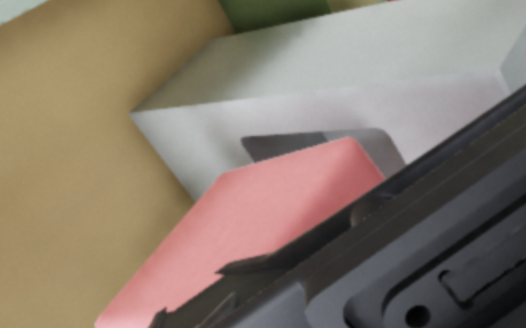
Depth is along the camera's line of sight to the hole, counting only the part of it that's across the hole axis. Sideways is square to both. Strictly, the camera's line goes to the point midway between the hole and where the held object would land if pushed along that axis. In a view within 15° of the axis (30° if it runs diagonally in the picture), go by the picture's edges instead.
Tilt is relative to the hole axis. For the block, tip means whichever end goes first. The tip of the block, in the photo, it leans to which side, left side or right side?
left
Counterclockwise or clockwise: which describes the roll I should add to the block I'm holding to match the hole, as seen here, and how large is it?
Clockwise, 8.2°.
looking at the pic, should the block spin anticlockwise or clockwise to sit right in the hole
clockwise
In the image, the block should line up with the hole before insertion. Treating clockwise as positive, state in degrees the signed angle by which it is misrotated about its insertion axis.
-8.2°
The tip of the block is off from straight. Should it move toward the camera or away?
toward
